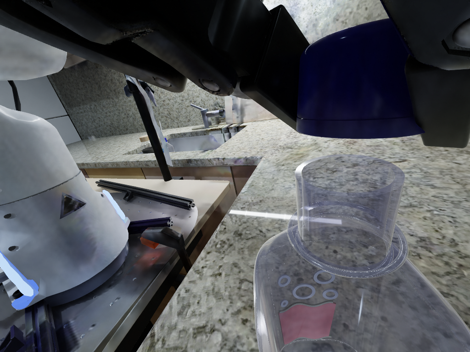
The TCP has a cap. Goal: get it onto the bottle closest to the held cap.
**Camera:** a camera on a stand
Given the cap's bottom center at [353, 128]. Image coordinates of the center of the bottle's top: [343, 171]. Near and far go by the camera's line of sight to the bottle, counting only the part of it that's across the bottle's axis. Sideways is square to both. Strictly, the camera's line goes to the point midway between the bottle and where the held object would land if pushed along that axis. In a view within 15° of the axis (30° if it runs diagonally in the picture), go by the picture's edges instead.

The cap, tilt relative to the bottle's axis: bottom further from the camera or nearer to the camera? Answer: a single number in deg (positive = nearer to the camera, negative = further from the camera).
7
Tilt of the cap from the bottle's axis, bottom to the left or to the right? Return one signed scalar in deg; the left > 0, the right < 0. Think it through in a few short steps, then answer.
Bottom at [353, 128]
20 mm back along its center line: [365, 46]
If it were straight, that would be at [359, 46]
The difference has a component of 5.8 px to the right
At about 5.04 px/mm, that's 5.8 / 5.04 = 1.2 mm
Its tail end leans asin(1.2 / 20) = 3° that way, so its bottom points to the left
=> 3
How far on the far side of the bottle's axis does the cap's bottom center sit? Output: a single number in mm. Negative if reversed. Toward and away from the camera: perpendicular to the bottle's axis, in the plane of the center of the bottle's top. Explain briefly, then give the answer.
Bottom at [353, 128], bottle at [343, 171]
Gap along the axis ≈ 9.0 mm
Pushed straight on, it lands at [351, 157]
Its miss has a component of 14.2 px further from the camera
Scale that way ≈ 1.43 px/mm
Offset = 14.2 / 1.43 = 9.9 mm
=> 9.9
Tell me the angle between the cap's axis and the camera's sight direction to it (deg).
81°
